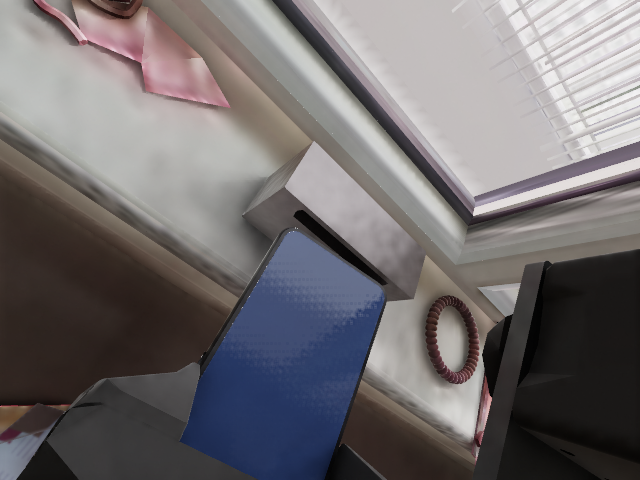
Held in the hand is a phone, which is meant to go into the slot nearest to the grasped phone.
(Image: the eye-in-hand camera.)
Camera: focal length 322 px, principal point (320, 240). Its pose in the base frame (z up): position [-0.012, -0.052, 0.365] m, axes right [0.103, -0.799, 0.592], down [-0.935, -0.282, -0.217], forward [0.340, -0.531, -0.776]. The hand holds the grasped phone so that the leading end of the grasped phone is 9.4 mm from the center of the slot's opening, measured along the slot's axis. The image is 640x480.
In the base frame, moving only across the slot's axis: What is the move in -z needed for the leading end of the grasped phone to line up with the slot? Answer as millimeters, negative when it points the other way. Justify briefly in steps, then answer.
Move right ≈ -0.1 mm, along [-0.31, -0.80, 0.51]
Move away from the camera ≈ 6.9 mm, along [-0.18, -0.48, -0.86]
z: -0.1 × 0.51 + 6.9 × -0.86 = -6.0 mm
Answer: 6.0

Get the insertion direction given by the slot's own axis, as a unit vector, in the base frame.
[0.93, -0.36, 0.00]

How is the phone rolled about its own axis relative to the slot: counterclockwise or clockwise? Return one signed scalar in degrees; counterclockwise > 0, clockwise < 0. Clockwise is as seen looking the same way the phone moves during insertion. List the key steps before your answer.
Across its leading end, its midline runs from (292, 226) to (383, 288)
Matched to the slot, that would run from (298, 222) to (375, 290)
So it's rolled about 12° counterclockwise
Answer: 12

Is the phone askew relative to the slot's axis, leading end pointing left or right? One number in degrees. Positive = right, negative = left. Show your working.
Leading end at (339, 258)
50 mm back along its center line: (303, 336)
If it were straight, that would be at (304, 337)
The difference has a component of 1.5 px left
At about 1.98 px/mm, that's 1.5 / 1.98 = 0.8 mm
Its back end leans asin(0.8 / 50) = 1° that way, so its leading end points right
Answer: 1

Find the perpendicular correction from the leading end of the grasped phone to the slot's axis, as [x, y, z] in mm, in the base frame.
[-1.2, -3.2, -6.0]

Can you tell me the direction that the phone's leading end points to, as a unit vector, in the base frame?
[0.93, -0.38, -0.01]

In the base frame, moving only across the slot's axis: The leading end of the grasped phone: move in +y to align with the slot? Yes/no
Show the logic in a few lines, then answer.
Move right ≈ -0.1 mm, along [-0.31, -0.80, 0.51]
Move away from the camera ≈ 6.9 mm, along [-0.18, -0.48, -0.86]
y: -0.1 × -0.8 + 6.9 × -0.48 = -3.2 mm
Answer: No

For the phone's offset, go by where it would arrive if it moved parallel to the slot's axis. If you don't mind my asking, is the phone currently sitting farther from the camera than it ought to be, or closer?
closer
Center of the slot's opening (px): (342, 251)
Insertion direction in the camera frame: [0.38, -0.77, 0.51]
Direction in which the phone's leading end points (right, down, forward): [0.39, -0.76, 0.52]
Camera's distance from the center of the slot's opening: 20.0 cm
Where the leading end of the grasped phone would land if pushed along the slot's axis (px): (345, 245)
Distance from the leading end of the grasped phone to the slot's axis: 6.9 mm
